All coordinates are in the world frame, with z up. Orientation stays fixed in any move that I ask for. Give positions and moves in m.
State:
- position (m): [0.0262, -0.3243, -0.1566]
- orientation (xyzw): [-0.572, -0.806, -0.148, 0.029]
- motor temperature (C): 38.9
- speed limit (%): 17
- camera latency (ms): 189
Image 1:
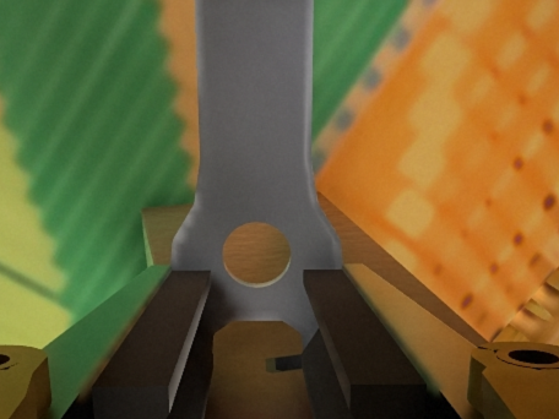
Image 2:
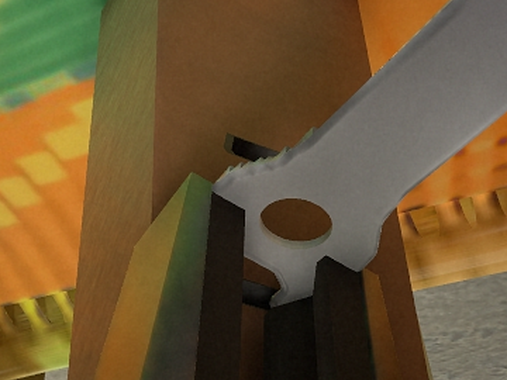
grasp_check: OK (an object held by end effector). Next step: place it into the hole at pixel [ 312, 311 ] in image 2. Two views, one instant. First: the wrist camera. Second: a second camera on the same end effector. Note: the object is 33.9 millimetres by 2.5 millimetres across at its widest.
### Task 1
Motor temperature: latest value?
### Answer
38.9 C
